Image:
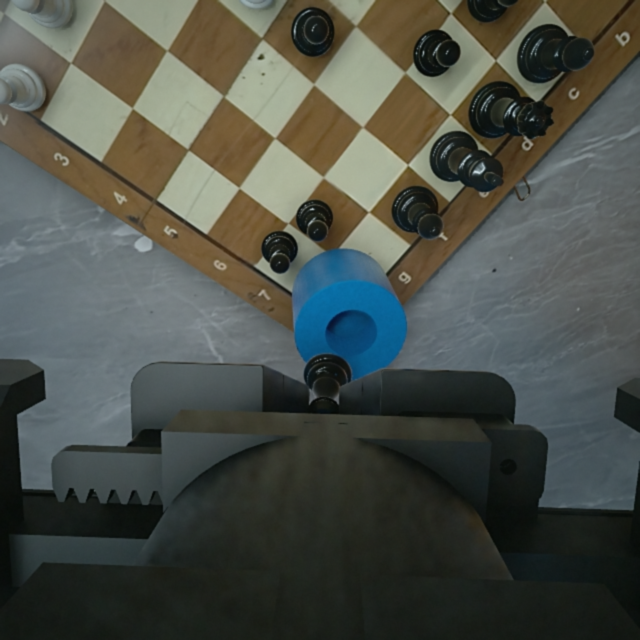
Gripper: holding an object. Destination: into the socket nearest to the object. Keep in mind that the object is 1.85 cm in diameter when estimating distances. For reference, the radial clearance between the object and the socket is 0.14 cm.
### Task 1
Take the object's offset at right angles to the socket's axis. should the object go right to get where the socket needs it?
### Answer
yes
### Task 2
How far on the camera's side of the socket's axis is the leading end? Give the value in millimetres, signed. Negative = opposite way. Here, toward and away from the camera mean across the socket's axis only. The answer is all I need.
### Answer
-4.2
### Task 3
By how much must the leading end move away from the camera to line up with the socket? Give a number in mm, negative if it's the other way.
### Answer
-4.2
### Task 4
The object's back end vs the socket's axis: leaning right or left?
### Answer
left
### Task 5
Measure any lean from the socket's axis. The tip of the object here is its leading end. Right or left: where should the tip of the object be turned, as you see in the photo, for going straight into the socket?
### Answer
left
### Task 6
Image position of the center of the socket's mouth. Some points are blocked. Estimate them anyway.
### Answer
(351, 333)
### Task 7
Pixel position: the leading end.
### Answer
(327, 372)
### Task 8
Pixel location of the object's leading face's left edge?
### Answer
(304, 375)
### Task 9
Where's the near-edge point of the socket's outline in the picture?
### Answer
(346, 310)
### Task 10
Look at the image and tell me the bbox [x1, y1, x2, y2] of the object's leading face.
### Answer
[303, 351, 352, 391]
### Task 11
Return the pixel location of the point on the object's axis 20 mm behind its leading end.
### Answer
(324, 405)
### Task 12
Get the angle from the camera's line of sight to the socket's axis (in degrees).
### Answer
29.6 degrees
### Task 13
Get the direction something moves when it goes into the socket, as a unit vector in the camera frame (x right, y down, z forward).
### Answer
[-0.07, -0.45, 0.89]
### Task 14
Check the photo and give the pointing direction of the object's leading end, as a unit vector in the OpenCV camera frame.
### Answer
[0.07, -0.49, 0.87]
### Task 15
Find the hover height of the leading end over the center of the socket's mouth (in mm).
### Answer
18.4 mm
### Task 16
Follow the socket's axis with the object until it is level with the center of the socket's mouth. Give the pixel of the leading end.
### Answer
(324, 348)
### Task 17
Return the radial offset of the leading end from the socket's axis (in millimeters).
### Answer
12.9 mm
